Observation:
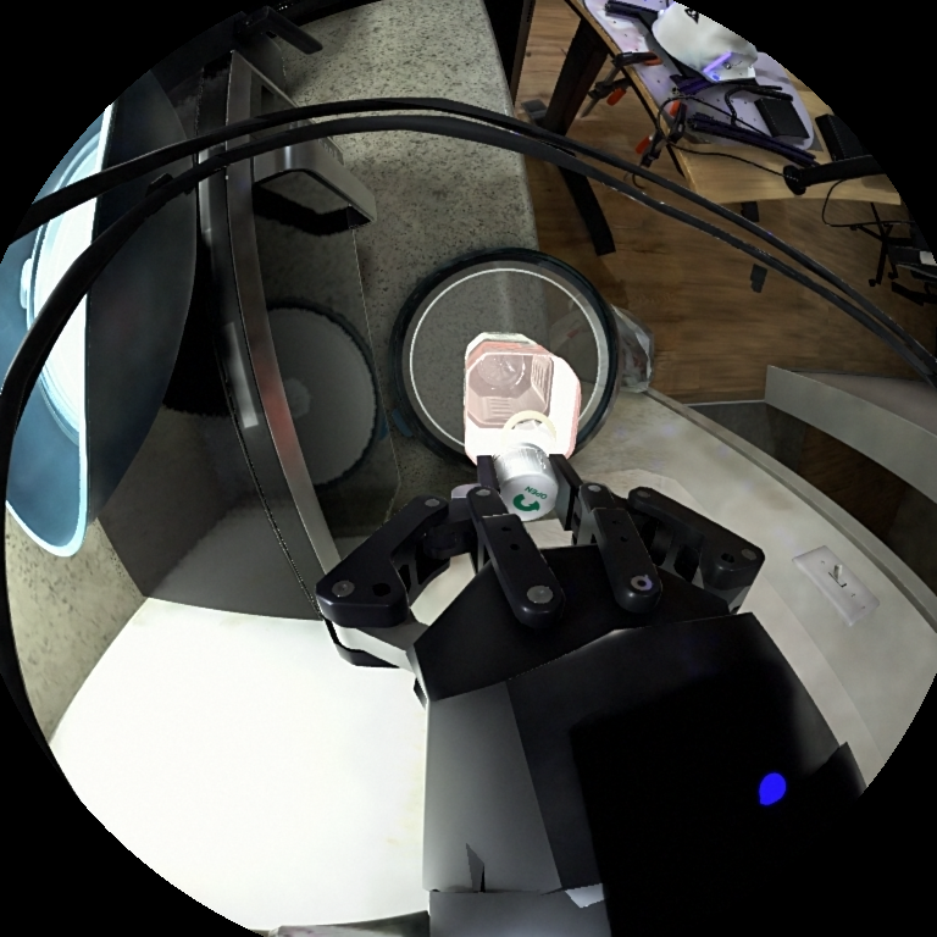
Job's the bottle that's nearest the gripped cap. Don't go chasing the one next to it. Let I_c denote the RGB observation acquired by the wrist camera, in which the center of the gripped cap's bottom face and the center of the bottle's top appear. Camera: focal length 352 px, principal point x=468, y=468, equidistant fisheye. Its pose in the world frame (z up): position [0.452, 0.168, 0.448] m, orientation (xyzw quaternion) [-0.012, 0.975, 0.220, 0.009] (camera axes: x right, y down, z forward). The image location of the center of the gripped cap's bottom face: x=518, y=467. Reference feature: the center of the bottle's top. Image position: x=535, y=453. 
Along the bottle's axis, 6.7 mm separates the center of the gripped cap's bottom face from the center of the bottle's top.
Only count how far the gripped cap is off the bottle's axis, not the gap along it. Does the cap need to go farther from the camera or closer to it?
Closer to the camera, by 1 mm.

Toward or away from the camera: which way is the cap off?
Away from the camera

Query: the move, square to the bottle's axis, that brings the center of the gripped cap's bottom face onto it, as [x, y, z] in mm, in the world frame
[-9.3, -4.8, 0.0]

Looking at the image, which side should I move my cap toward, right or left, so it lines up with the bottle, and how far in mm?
Right, 10 mm

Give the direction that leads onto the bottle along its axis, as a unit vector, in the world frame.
[0.00, 0.00, -1.00]

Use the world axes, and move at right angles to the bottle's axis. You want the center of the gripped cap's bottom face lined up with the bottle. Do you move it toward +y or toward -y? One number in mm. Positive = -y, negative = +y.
5

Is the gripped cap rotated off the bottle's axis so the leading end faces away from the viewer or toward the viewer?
toward

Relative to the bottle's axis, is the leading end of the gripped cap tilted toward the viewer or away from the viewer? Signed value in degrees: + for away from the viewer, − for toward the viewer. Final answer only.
-13
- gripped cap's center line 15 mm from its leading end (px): x=522, y=487
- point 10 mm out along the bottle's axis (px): x=538, y=462
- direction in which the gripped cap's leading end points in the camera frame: [-0.04, -0.61, 0.79]
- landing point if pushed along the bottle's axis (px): x=516, y=462
